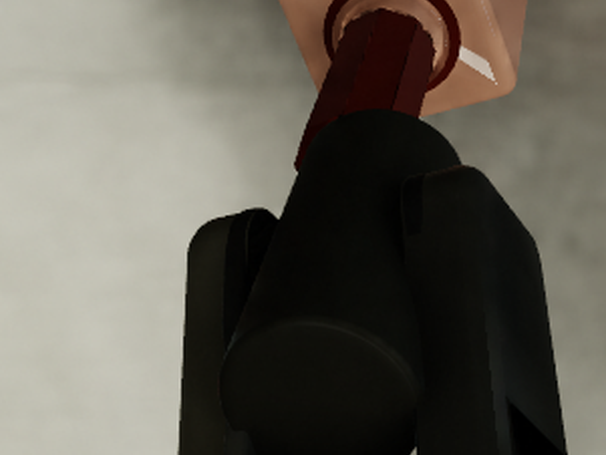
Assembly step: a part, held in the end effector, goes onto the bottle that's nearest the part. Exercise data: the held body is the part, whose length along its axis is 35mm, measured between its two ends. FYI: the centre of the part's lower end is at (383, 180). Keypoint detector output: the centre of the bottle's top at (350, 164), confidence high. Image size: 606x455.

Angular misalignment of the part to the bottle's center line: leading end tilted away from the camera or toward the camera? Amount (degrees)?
1 degree away
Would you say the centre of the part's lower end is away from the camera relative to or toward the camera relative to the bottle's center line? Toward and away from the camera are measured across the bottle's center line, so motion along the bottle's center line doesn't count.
Toward
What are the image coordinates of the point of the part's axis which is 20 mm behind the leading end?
(350, 296)
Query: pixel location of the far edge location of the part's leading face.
(363, 245)
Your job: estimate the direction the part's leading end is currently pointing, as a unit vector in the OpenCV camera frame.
[0.18, -0.44, 0.88]
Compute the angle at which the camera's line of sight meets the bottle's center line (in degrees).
33
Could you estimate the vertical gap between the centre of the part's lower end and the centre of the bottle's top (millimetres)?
10.5
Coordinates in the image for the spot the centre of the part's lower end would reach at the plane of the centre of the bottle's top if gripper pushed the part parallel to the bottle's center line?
(397, 129)
